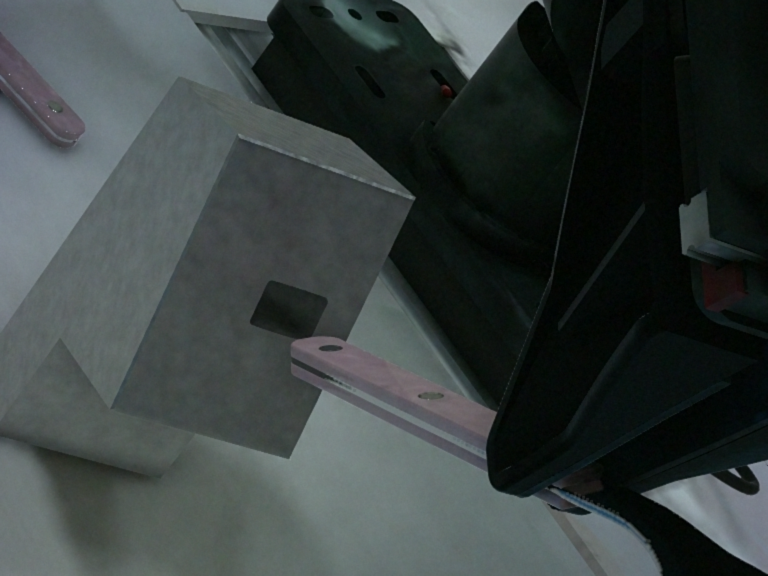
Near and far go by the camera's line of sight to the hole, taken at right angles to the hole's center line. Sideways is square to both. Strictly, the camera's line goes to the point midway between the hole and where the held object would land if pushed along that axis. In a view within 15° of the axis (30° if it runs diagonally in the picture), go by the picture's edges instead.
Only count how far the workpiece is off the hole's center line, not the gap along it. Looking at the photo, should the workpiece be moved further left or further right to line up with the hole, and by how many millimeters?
Further right, 3 mm
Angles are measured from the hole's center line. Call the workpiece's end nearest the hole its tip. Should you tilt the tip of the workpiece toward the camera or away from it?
toward
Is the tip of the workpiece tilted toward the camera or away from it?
away
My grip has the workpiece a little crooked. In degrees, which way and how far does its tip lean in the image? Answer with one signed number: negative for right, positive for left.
11°
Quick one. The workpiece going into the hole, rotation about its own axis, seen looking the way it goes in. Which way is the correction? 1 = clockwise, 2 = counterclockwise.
1
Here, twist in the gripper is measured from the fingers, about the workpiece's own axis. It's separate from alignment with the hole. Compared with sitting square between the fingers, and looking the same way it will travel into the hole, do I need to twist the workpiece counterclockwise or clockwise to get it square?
clockwise
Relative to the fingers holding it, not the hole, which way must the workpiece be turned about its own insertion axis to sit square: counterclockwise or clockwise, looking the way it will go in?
Clockwise
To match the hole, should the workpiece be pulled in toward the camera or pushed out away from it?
Pulled in
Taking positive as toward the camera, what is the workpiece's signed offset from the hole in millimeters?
-1 mm
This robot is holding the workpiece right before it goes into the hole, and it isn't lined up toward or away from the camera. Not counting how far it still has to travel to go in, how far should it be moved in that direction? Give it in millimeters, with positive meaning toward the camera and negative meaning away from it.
+1 mm
